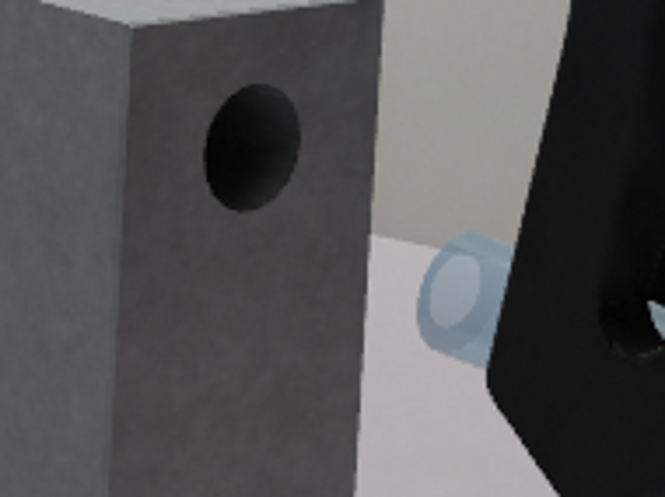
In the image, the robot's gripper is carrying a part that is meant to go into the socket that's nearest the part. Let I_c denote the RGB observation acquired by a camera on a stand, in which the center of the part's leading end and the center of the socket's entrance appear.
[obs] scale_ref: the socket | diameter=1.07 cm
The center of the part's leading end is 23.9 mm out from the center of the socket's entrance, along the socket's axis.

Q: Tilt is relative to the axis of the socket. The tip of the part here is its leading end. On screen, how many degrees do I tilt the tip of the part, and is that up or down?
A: 4°, down

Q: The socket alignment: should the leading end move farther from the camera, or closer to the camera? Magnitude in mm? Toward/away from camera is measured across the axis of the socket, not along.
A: Closer, 2.0 mm

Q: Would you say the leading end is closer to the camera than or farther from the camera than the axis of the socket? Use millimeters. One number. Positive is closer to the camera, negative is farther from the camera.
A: -2.0
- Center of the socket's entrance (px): [252, 147]
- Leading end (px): [454, 290]
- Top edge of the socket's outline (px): [270, 84]
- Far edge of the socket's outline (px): [297, 161]
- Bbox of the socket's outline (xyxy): [203, 84, 300, 211]
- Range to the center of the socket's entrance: 43.1 cm
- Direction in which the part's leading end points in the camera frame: [-0.71, -0.26, 0.66]
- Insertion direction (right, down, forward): [-0.66, -0.17, 0.73]
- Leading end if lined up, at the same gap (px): [460, 206]
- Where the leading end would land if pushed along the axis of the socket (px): [247, 228]
